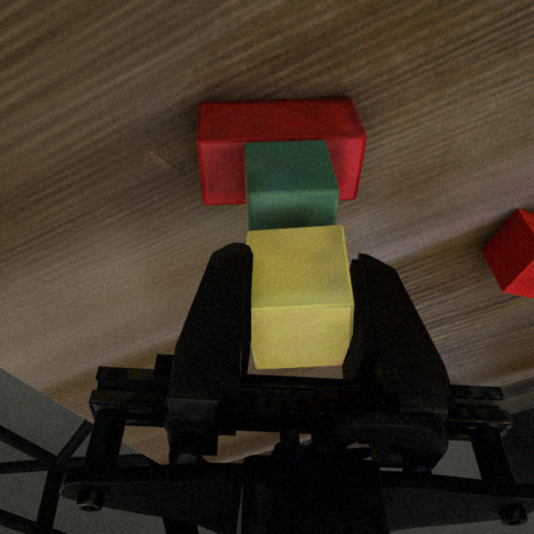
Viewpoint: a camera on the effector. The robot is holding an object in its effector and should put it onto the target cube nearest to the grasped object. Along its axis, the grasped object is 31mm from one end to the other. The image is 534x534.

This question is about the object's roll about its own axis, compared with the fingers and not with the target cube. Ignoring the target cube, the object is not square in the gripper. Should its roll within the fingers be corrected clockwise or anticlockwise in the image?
Clockwise
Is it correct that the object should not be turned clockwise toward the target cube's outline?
No
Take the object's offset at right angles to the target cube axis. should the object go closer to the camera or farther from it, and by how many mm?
closer to the camera, 3.3 mm
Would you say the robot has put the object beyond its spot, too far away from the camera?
Yes
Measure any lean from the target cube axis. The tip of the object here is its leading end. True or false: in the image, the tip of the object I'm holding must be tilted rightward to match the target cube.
False
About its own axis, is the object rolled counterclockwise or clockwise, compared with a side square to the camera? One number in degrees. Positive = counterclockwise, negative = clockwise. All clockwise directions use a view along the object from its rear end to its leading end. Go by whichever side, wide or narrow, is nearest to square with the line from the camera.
1
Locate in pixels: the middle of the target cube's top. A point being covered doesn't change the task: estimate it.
[292, 228]
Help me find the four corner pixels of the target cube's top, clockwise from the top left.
[247, 194], [340, 190], [332, 257], [249, 261]
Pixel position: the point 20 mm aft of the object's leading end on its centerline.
[299, 309]
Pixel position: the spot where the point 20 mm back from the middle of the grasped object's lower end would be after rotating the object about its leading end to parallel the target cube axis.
[304, 308]
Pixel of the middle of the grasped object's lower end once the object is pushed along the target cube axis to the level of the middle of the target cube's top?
[293, 235]
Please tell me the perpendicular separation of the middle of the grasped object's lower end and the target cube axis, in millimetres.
3.4
